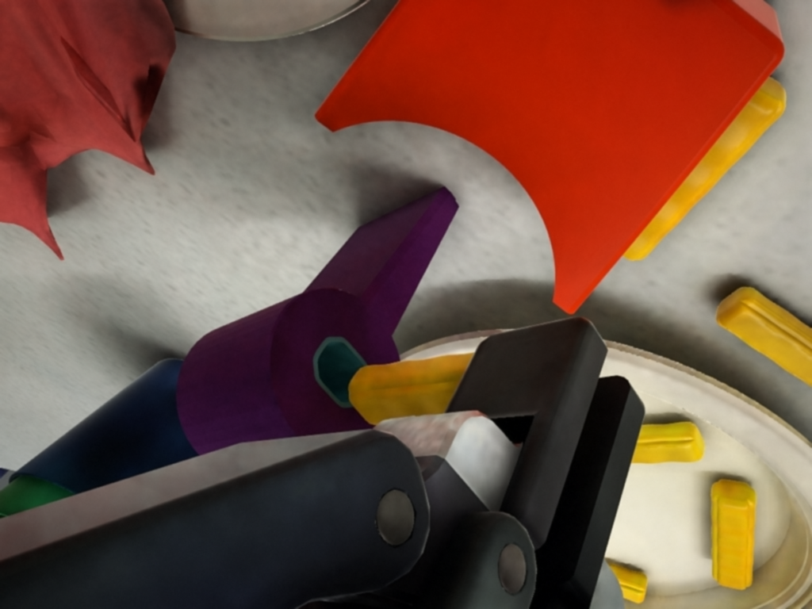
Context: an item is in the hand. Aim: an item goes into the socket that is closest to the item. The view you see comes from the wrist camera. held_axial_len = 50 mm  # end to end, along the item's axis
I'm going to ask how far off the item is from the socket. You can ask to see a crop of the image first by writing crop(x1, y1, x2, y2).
crop(290, 320, 480, 510)
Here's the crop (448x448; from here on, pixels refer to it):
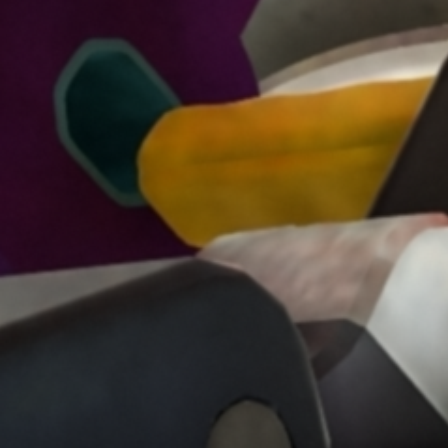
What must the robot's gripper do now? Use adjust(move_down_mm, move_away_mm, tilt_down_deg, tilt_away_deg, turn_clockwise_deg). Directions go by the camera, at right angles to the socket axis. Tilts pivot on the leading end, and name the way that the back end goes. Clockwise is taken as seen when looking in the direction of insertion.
adjust(-6.4, 0.4, -5, 3, 0)
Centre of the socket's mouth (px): (123, 121)
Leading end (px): (178, 178)
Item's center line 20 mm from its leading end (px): (336, 163)
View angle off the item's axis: 40.7°
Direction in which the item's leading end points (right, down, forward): [-0.69, 0.16, 0.71]
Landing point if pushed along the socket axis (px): (136, 188)
